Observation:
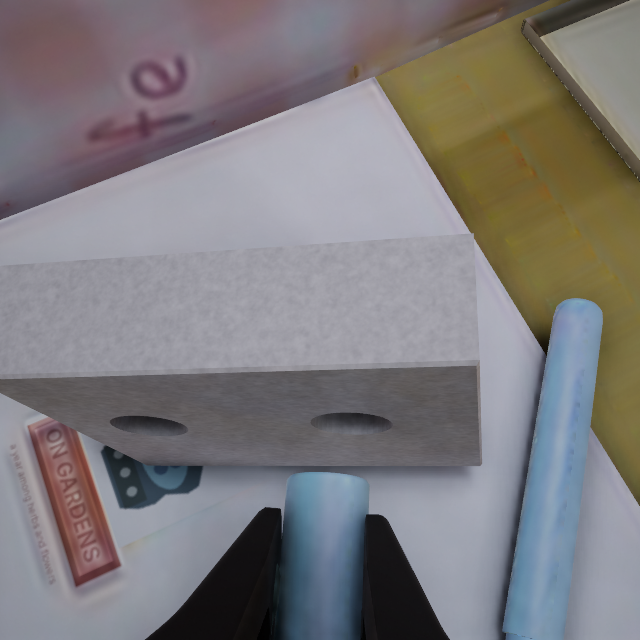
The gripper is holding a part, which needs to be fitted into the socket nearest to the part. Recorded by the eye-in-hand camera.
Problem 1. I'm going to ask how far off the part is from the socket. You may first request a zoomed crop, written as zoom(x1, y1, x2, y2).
zoom(120, 300, 460, 640)
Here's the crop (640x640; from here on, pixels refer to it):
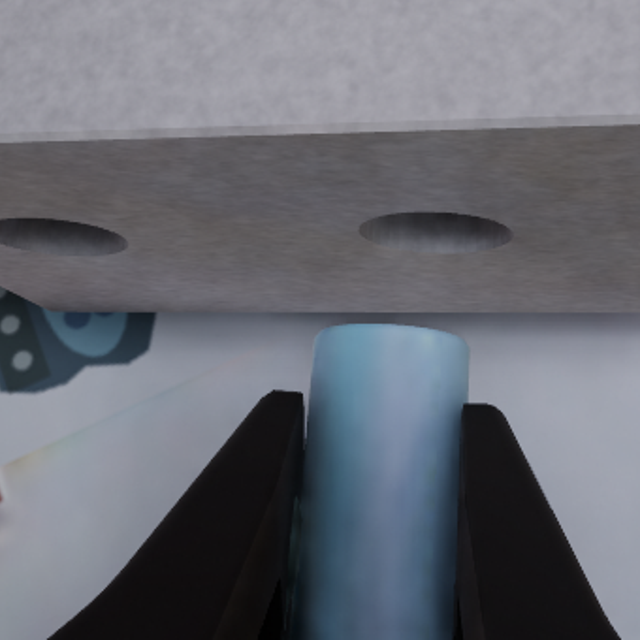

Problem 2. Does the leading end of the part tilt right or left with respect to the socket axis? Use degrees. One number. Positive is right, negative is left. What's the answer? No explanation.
1

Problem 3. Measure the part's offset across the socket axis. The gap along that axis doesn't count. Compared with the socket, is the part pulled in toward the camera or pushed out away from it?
Pulled in

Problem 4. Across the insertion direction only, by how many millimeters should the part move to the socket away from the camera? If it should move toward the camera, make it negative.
+6.1 mm

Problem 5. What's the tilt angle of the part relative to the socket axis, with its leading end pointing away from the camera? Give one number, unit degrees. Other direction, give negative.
0
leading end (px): (392, 338)
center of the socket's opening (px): (435, 233)
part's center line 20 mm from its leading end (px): (377, 583)
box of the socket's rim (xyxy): [358, 211, 513, 253]
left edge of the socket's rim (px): (358, 230)
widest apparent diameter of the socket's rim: 155 px
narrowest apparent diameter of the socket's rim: 41 px
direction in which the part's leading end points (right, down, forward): [0.06, -0.92, 0.39]
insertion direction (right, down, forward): [0.05, -0.91, 0.40]
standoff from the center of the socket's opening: 11.3 mm
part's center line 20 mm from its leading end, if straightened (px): (381, 583)
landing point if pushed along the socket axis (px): (397, 214)
